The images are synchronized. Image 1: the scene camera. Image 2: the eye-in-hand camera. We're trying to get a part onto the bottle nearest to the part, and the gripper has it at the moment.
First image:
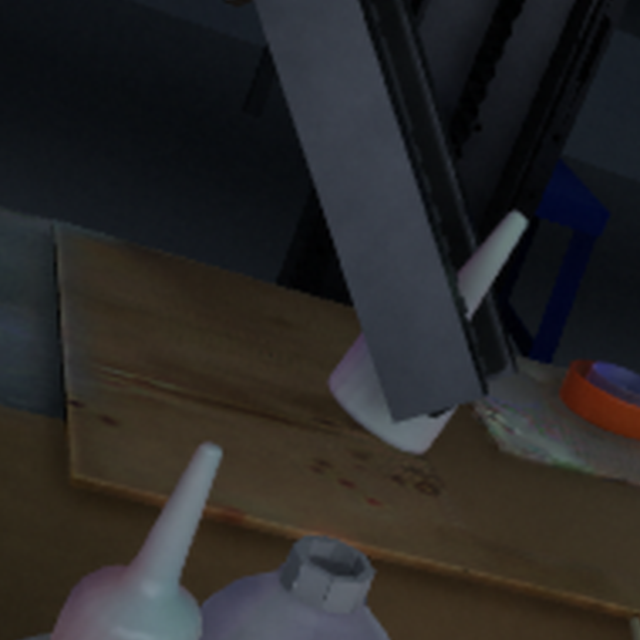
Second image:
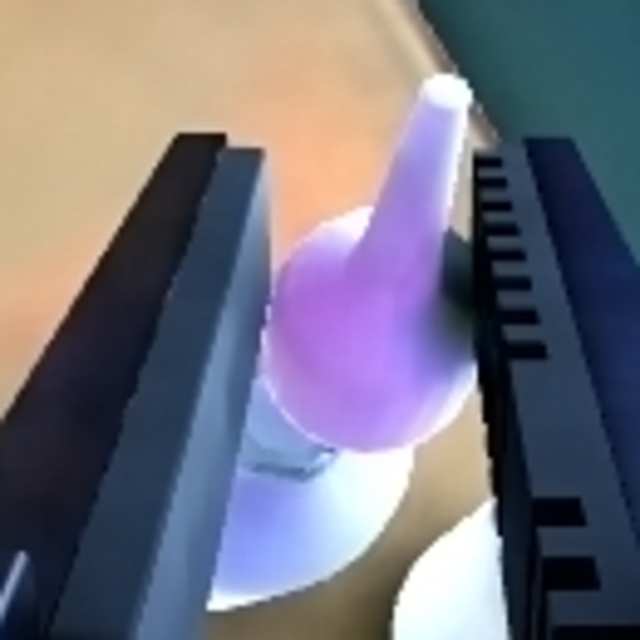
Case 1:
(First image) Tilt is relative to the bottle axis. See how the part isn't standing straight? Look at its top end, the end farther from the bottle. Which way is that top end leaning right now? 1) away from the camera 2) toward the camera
2
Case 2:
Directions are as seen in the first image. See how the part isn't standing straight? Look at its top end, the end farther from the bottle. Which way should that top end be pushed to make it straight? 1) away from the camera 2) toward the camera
1
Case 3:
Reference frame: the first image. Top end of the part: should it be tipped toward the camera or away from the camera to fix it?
away
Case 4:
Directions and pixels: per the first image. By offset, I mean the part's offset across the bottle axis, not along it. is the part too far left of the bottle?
yes
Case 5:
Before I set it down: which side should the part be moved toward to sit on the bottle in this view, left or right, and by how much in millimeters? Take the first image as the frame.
Right, 2 millimeters
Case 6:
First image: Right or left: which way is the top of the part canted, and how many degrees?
Right, 13 degrees
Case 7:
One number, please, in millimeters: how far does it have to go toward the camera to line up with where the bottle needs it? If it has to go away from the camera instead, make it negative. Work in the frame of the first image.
-4 mm
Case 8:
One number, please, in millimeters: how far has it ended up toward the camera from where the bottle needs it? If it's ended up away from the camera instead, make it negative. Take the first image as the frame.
+4 mm
